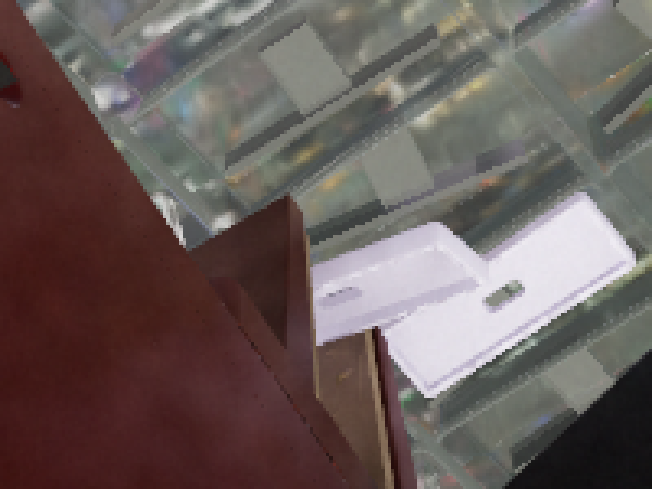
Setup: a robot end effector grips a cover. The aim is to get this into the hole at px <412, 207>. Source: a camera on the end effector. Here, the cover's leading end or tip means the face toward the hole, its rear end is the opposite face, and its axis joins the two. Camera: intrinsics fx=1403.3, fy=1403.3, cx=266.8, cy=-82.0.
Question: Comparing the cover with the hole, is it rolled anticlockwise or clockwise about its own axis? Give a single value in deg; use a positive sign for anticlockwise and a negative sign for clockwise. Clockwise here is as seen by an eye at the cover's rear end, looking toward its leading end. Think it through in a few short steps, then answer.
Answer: Across its leading end, its midline runs from (223, 327) to (465, 240)
Matched to the hole, that would run from (224, 327) to (464, 240)
So it's rolled about 0°
Final answer: 0

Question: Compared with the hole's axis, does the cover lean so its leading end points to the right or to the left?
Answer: Right

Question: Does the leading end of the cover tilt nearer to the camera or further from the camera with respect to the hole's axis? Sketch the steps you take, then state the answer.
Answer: Leading end at (338, 285)
10 mm back along its center line: (339, 362)
If it were straight, that would be at (347, 341)
The difference has a component of 23.3 px further from the camera
At about 6.78 px/mm, that's 23.3 / 6.78 = 3.4 mm
Its rear end leans asin(3.4 / 10) = 20° that way, so its leading end points nearer to the camera
Final answer: Nearer
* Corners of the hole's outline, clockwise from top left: (240, 239), (496, 66), (586, 174), (335, 337)
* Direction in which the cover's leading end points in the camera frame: [0.03, -0.71, 0.71]
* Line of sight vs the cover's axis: 60°
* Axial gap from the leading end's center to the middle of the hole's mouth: 14.4 mm
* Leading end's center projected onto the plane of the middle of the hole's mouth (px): (327, 216)
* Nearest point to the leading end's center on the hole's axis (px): (430, 276)
